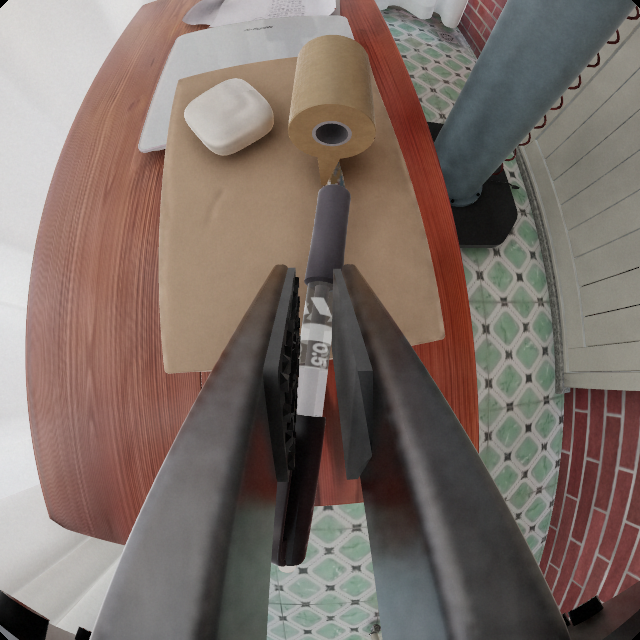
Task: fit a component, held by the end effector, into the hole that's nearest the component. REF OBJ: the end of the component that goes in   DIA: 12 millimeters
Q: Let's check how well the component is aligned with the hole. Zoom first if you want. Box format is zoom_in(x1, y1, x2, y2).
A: zoom_in(280, 70, 480, 270)
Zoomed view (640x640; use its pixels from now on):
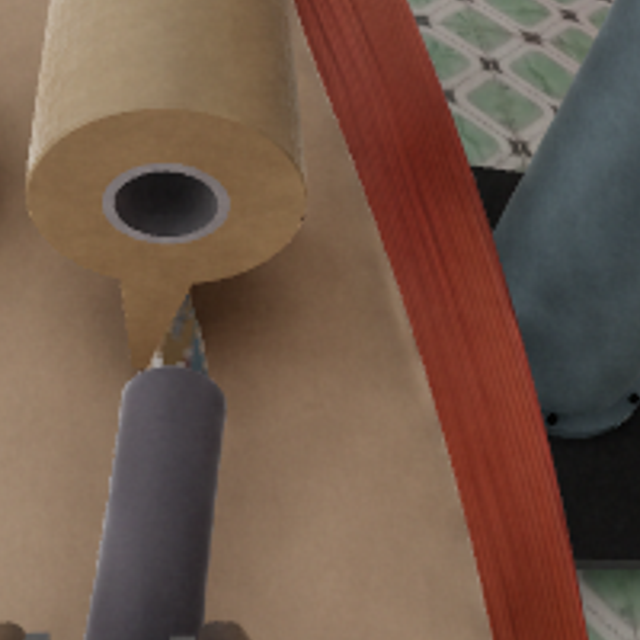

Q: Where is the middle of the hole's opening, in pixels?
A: (166, 205)

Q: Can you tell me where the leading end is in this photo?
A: (188, 295)

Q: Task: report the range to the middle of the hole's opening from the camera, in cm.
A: 13.4 cm

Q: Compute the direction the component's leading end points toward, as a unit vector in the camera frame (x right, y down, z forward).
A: [0.12, -0.96, 0.24]

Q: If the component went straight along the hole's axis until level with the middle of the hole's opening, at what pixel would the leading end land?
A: (188, 214)

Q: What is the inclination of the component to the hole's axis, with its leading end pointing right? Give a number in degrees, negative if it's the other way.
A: 5

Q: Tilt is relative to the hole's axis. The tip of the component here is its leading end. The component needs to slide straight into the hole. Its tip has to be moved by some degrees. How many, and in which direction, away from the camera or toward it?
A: 7 degrees, toward the camera.

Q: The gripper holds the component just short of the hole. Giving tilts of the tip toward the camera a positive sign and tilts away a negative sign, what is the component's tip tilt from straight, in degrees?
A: -7°
